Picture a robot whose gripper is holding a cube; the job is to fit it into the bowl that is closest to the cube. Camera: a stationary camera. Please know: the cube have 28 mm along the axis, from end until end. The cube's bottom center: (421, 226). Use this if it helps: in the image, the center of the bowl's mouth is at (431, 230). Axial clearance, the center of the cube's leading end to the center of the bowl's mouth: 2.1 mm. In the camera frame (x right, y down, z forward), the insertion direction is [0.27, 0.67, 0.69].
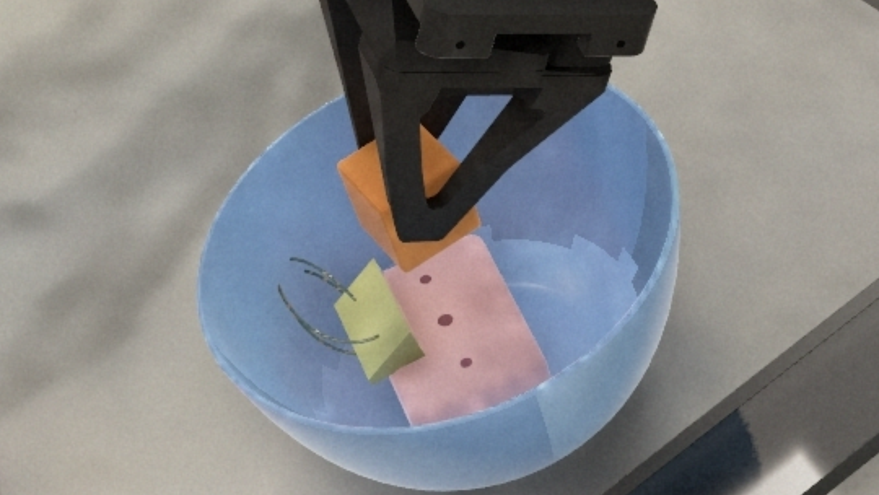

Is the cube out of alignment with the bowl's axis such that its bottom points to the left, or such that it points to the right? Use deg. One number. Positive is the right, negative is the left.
-1

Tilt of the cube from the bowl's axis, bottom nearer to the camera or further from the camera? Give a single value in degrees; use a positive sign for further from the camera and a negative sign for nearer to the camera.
0

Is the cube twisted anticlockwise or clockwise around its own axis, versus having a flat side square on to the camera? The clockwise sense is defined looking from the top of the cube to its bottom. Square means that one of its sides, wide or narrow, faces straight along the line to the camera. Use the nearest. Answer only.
Anticlockwise

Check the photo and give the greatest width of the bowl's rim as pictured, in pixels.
487 px

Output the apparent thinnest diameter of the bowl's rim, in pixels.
343 px

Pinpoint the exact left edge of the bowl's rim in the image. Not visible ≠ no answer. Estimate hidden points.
(206, 323)

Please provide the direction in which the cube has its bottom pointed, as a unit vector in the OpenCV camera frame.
[0.25, 0.67, 0.69]

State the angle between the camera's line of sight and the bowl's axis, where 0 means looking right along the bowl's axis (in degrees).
45°
